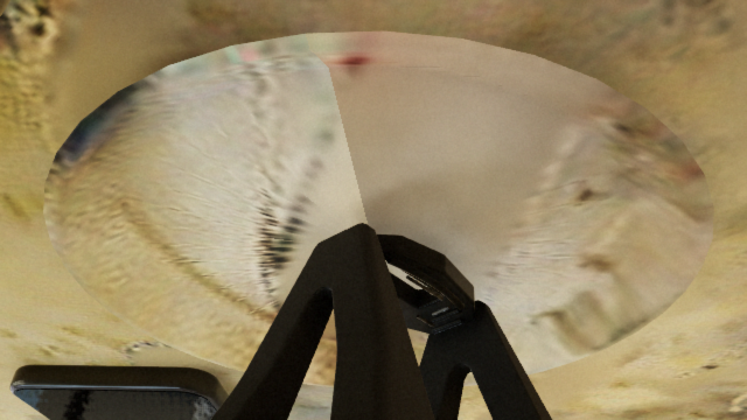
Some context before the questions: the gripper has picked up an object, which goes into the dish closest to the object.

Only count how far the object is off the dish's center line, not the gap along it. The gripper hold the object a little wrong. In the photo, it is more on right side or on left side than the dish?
Right side
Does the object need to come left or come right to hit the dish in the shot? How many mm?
Left, 5.7 mm
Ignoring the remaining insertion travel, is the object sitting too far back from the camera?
No.
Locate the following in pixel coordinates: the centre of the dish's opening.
[377, 276]
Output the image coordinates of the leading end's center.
[401, 276]
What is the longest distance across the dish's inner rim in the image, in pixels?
607 px
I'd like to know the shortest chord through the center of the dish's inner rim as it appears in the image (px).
327 px
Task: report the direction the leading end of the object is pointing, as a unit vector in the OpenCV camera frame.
[0.05, -0.80, 0.59]
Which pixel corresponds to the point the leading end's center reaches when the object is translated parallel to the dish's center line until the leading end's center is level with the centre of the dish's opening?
[402, 270]
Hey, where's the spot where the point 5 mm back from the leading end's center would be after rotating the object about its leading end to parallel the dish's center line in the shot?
[401, 296]
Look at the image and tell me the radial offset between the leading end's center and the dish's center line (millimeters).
6.7 mm
